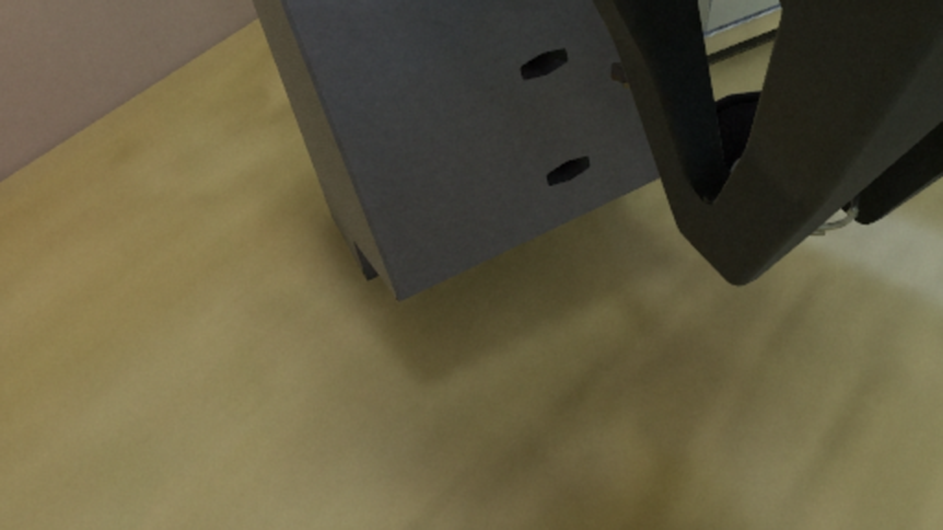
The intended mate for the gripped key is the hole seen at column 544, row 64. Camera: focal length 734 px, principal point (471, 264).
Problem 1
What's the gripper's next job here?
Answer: Tilt the gripped key's back end 10° toward the top of the picture and 7° to the near side, pivoting on its leading end. Shift the gripped key 3.0 mm toward the bottom of the picture and 9.9 mm to the near side. Then push it straight in.

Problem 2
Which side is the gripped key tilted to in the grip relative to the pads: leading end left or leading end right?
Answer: Left
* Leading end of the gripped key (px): (612, 66)
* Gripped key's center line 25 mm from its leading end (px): (704, 119)
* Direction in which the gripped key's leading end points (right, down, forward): [-0.45, -0.53, 0.72]
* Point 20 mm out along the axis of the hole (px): (602, 82)
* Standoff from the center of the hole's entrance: 7.1 mm
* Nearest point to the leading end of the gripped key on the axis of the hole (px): (563, 70)
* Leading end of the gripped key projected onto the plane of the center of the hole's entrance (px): (592, 60)
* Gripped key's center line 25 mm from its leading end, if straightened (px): (702, 90)
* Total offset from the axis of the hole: 10.3 mm
